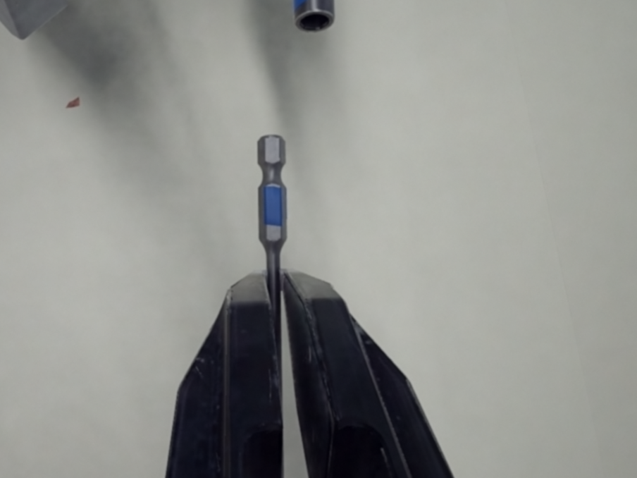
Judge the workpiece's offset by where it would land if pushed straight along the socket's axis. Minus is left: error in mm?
-11.3 mm
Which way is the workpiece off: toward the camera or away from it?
Away from the camera, 0.9 mm.
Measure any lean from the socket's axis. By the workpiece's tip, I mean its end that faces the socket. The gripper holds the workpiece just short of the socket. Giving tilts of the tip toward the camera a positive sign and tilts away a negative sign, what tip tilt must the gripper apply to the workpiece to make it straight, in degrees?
-2°
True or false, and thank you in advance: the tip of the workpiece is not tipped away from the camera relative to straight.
True
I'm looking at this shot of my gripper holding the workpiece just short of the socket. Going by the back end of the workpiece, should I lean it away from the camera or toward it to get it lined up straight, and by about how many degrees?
Toward the camera, 2°
